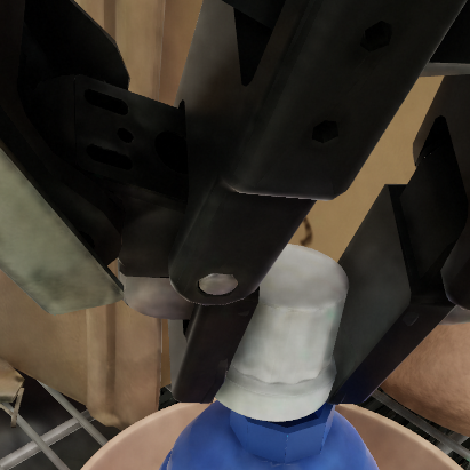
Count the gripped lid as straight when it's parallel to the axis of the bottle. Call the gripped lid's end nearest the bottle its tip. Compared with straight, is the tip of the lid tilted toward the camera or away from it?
The tip is tilted 3° toward the camera.

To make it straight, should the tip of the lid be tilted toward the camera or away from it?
The tip should be tilted 3° away from the camera.

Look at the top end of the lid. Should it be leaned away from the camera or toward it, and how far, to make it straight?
Toward the camera, 3 degrees

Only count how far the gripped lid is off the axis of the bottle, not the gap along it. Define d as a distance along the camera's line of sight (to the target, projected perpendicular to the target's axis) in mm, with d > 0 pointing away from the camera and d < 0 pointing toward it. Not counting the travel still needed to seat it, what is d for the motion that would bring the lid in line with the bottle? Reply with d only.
-1.9

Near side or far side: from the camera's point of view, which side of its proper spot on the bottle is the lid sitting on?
Far side

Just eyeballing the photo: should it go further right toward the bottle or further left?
It should go further right.

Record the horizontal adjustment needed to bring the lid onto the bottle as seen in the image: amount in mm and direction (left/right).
3.6 mm right

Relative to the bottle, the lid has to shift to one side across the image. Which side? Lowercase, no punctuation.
right

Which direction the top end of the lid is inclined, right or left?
It is inclined to the right.
